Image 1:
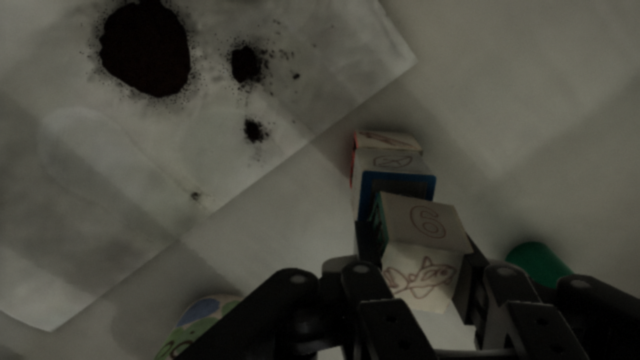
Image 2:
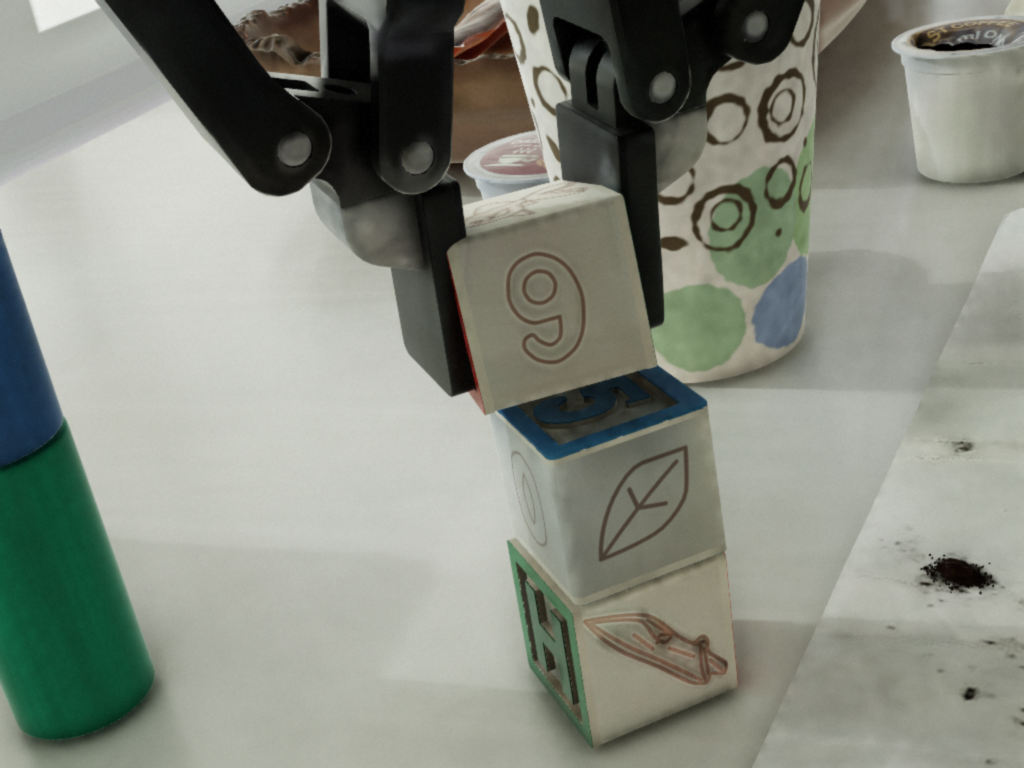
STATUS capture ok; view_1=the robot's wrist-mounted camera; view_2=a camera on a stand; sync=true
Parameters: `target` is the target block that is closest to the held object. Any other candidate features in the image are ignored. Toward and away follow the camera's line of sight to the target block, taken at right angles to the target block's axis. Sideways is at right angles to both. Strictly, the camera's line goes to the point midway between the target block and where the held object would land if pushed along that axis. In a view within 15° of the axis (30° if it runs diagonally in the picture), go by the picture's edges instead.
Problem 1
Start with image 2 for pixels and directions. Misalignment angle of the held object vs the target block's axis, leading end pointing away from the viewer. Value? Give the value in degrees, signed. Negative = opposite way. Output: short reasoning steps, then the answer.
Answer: If it were straight, the held object would be seen about 65° from end-on
It's seen about 73° from end-on
Its tail end leans 73 - 65 = 8° away from the viewer, so its leading end points toward the viewer
=> -8
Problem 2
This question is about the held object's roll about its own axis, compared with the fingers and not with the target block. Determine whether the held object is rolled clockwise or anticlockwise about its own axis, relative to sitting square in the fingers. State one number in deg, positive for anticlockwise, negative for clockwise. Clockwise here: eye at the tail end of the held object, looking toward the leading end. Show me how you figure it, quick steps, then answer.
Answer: Across its leading end, its midline runs from (469, 394) to (632, 347)
Square in the fingers, that would run from (474, 398) to (626, 344)
So it's rolled about 12° clockwise
=> -12
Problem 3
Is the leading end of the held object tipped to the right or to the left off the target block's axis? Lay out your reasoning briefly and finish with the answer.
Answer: Leading end at (551, 370)
20 mm back along its center line: (526, 260)
If it were straight, that would be at (533, 264)
The difference has a component of 6.6 px to the left
At about 5.92 px/mm, that's 6.6 / 5.92 = 1.1 mm
Its tail end leans asin(1.1 / 20) = 3° that way, so its leading end points to the right
=> Right
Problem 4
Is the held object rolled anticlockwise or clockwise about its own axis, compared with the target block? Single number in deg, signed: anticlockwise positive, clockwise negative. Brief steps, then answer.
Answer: Across its leading end, its midline runs from (469, 394) to (632, 347)
Matched to the target block, that would run from (472, 397) to (628, 345)
So it's rolled about 8° clockwise
=> -8
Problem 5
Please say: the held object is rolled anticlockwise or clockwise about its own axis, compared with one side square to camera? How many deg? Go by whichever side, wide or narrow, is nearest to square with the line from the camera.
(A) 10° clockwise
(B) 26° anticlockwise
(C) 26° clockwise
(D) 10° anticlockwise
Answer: D
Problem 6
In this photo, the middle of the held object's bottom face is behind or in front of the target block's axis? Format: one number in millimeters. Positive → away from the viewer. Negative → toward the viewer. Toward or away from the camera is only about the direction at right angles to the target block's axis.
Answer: 5.1
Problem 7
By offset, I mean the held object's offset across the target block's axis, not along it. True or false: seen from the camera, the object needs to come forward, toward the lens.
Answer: True
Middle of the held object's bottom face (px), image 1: (404, 226)
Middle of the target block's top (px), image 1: (395, 206)
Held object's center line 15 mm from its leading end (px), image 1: (410, 251)
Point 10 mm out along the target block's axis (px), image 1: (399, 218)
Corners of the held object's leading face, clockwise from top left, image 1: (379, 189), (453, 204), (426, 260), (359, 247)
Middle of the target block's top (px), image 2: (592, 397)
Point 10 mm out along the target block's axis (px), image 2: (584, 345)
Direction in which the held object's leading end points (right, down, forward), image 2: [0.22, 0.93, 0.29]
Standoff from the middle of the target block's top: 3.9 mm
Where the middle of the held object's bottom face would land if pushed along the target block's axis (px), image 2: (555, 390)
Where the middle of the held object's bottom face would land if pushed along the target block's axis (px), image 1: (402, 222)
